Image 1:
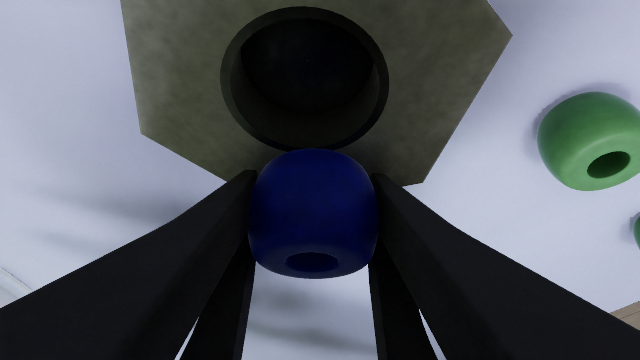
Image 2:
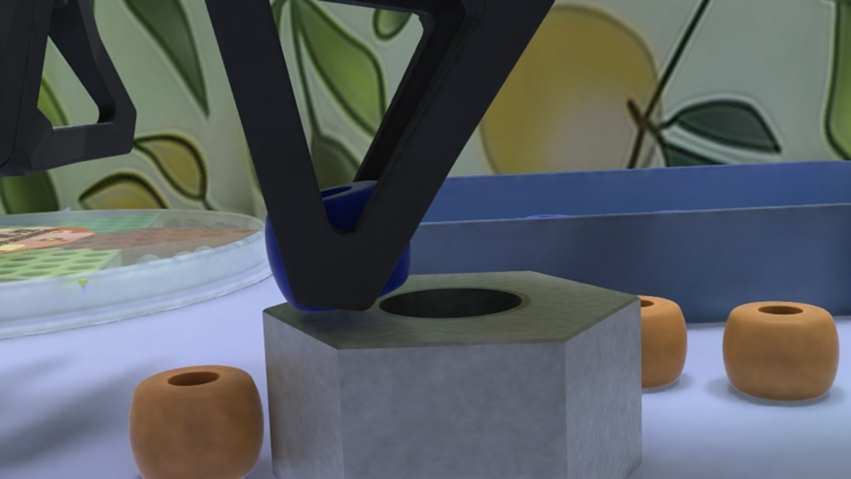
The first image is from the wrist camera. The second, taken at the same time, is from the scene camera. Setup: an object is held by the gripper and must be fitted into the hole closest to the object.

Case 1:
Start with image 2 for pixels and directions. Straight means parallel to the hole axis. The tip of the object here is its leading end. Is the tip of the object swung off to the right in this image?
Yes.

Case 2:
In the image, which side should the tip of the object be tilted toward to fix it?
Left

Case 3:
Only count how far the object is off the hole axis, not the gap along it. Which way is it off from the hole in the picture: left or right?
Left

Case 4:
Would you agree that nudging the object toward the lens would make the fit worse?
Yes

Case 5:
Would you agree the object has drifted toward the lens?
Yes

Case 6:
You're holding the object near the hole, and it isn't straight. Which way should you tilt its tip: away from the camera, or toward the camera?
toward

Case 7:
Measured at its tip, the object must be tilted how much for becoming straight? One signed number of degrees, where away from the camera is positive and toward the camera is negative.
-2°
